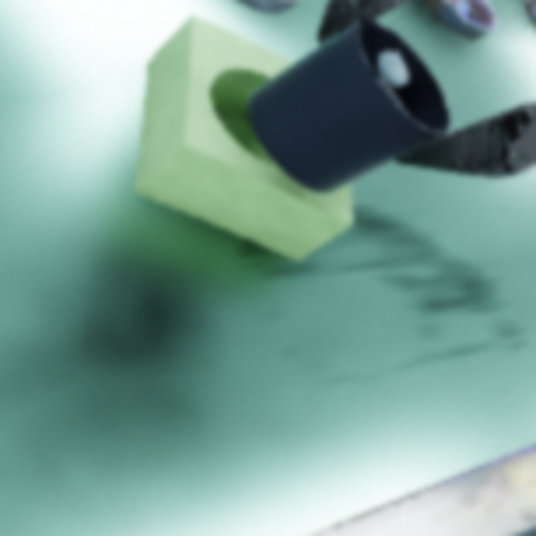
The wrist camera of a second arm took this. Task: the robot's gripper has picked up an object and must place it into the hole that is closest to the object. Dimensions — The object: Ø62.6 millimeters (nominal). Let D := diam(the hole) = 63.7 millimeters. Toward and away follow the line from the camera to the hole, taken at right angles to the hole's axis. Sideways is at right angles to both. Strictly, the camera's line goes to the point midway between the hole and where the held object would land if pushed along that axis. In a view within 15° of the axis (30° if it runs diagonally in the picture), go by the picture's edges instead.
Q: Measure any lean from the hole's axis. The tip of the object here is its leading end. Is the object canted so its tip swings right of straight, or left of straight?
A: Left
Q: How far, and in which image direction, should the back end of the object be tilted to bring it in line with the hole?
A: 6° to the left
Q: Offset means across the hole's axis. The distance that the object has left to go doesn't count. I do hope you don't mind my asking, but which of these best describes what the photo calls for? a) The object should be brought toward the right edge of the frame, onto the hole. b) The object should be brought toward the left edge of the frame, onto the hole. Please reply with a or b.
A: b
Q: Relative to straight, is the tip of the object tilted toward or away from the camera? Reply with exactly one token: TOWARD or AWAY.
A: TOWARD
